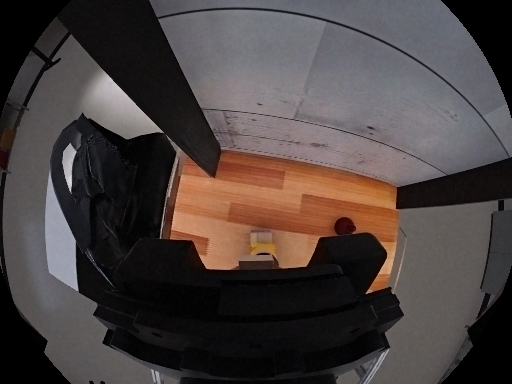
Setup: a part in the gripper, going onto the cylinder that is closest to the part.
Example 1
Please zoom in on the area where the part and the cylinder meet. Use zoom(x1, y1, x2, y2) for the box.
zoom(200, 230, 300, 330)
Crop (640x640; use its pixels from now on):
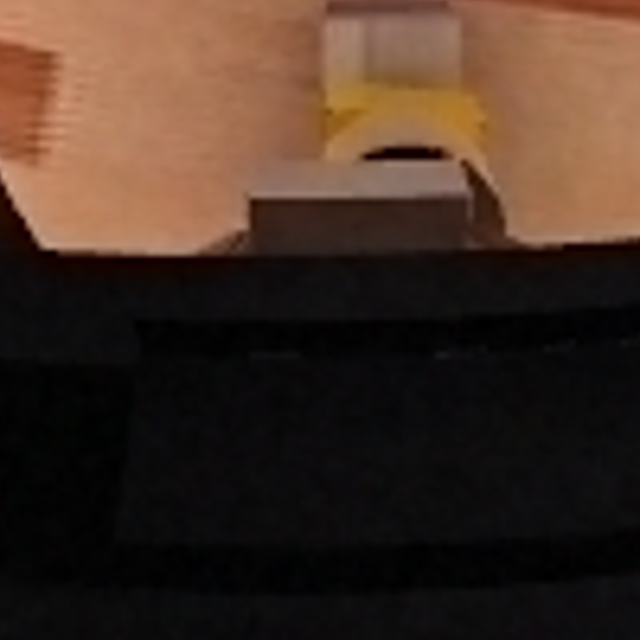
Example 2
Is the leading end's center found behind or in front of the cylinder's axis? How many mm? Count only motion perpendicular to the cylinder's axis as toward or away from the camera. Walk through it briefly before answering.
Leading end at [358, 252], cylinder at [407, 240]
Gap along the axis ≈ 3.9 mm
Pushed straight on, it lands at [358, 244]
Its miss has a component of 1.1 px away from the viewer
Scale that way ≈ 6.28 px/mm
Offset = 1.1 / 6.28 = 0.2 mm
Answer: Behind, 0.2 mm
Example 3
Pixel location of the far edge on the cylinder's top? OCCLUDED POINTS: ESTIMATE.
[412, 334]
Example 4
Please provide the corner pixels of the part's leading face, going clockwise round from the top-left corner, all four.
[252, 160], [460, 157], [458, 334], [259, 338]
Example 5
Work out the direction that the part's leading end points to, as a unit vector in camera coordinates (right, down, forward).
[-0.02, 0.00, 1.00]
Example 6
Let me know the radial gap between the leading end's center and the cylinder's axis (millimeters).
7.3 mm
